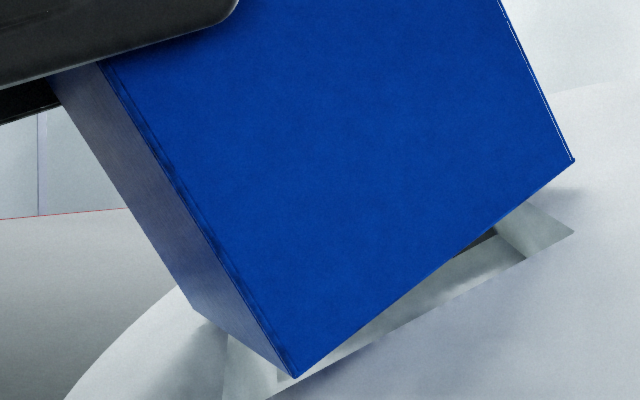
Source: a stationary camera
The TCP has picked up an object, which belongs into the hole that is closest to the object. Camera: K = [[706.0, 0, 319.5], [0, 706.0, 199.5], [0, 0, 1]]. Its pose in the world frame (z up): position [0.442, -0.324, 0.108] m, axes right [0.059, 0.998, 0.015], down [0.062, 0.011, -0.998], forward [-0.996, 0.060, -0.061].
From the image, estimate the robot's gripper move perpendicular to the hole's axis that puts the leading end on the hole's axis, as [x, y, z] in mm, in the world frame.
[0.8, -0.6, -0.5]

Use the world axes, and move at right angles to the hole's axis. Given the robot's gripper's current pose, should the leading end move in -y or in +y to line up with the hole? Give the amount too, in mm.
-y, 0.6 mm

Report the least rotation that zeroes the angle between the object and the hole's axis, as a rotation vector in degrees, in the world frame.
[0, 0, 0]

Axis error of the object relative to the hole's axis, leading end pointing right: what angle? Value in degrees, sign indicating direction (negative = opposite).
0

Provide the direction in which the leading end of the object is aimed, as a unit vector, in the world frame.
[-0.15, 0.50, -0.85]

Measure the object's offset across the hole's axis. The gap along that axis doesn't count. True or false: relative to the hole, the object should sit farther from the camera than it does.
False

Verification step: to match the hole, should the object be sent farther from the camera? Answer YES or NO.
NO

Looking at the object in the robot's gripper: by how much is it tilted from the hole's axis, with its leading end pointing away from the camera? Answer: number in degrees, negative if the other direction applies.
-1

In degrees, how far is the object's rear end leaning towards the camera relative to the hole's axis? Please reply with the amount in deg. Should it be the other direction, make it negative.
-1

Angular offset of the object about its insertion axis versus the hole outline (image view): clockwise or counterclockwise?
counterclockwise

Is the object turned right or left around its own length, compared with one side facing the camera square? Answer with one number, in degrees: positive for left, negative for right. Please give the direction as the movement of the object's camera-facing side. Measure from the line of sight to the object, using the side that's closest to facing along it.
-21

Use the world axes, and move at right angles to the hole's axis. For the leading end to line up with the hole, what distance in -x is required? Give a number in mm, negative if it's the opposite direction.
-0.8

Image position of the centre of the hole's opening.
[365, 264]

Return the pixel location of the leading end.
[360, 245]

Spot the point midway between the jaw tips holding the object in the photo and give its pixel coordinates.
[214, 8]

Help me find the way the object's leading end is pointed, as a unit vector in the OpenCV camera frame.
[0.48, 0.85, 0.23]

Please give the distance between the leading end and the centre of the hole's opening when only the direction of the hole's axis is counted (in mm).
2.6 mm

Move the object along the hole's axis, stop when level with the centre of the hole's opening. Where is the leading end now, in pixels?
[369, 260]

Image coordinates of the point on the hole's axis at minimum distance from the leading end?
[357, 249]

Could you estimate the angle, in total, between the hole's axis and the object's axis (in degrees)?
1 degree
